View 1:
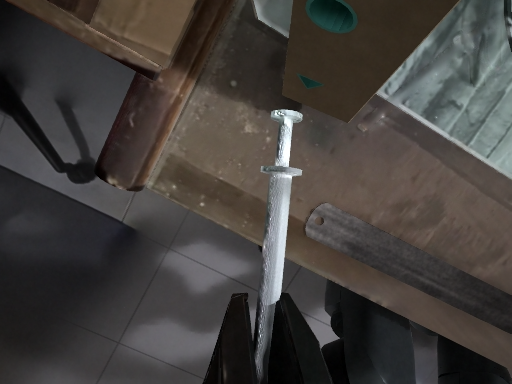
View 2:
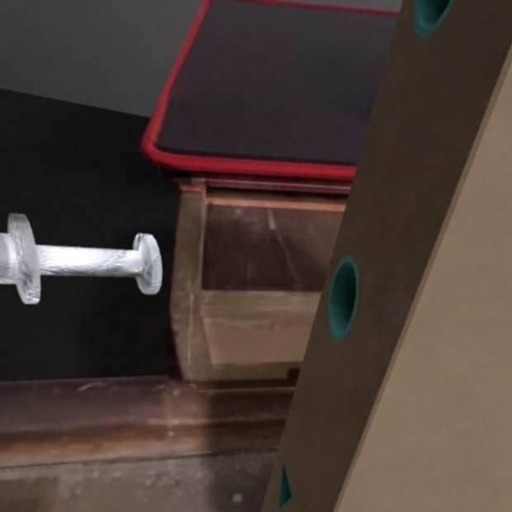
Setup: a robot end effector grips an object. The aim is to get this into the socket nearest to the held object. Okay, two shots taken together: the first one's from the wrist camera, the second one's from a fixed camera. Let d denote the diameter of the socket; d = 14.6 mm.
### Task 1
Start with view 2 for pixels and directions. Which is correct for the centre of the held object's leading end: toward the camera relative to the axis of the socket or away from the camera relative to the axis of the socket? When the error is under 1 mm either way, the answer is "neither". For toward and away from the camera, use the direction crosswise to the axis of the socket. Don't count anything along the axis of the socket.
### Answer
neither

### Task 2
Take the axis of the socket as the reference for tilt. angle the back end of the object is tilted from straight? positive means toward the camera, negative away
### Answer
+16°

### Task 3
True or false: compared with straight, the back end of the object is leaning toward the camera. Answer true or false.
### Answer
true
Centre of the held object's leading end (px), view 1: (286, 114)
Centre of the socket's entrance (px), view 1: (331, 15)
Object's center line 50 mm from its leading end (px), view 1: (271, 273)
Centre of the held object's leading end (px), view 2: (151, 264)
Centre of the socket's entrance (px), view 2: (342, 299)
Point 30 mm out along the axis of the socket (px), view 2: (182, 269)
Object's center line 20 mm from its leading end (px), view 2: (7, 258)
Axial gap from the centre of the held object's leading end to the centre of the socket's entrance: 35 mm
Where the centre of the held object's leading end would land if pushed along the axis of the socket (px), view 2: (342, 299)
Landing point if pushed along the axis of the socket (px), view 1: (330, 15)
